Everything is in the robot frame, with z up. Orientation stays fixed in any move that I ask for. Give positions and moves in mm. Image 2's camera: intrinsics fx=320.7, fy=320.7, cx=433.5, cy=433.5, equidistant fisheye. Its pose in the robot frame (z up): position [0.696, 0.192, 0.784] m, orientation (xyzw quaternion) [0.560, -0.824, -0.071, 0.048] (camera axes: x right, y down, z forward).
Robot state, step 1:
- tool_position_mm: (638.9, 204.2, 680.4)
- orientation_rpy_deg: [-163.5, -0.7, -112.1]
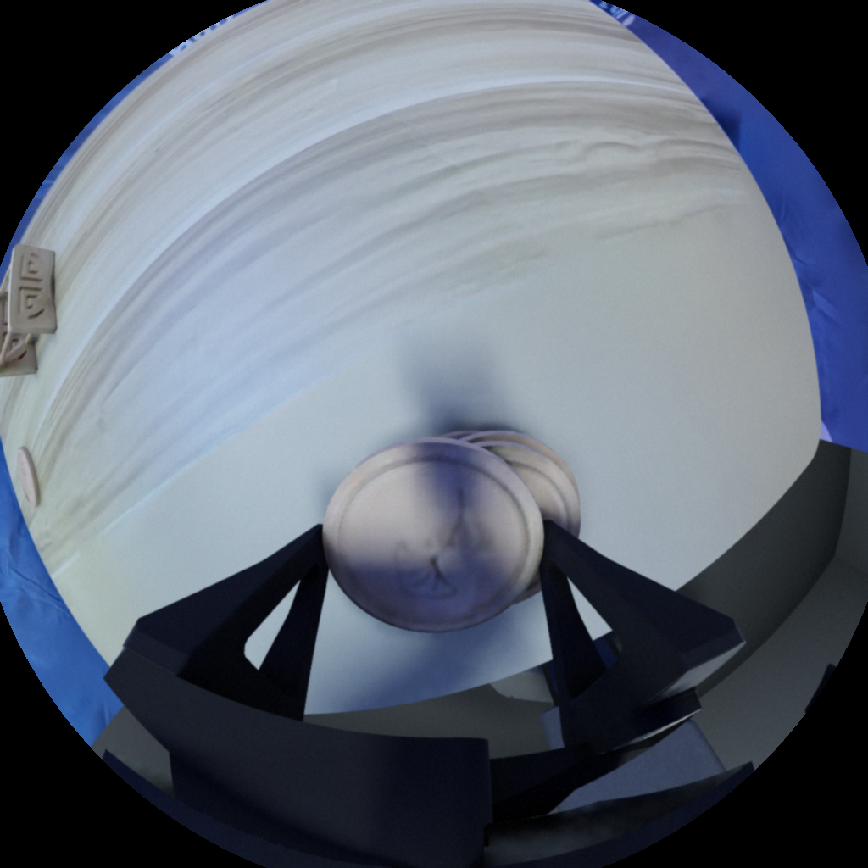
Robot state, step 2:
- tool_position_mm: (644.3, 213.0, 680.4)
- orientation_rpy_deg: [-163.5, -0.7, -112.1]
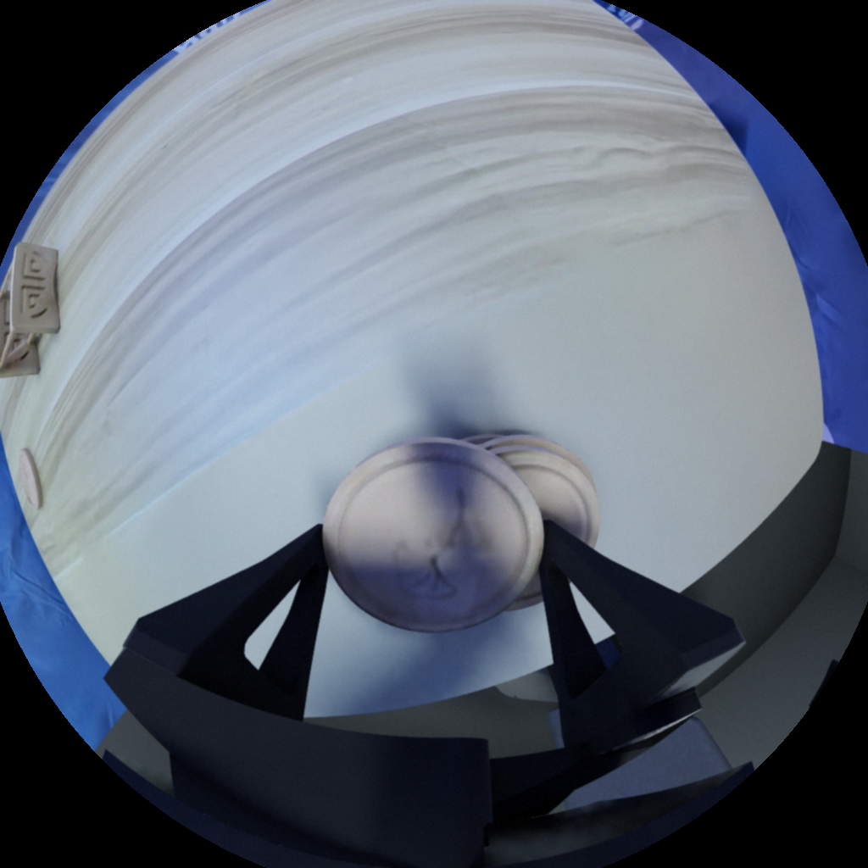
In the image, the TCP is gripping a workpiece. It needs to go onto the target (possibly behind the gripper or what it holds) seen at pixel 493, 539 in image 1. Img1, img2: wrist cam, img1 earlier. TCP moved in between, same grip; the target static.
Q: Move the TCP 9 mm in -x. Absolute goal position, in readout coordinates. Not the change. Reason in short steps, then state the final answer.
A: Now at (644.3, 213.0, 680.4)
Move by (-9.0, 0.0, 0.0)
x: 644.3 - 9.0 = 635.3
y: 213.0 + 0.0 = 213.0
z: 680.4 + 0.0 = 680.4
=> (635.3, 213.0, 680.4)

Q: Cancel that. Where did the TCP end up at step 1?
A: (638.9, 204.2, 680.4)
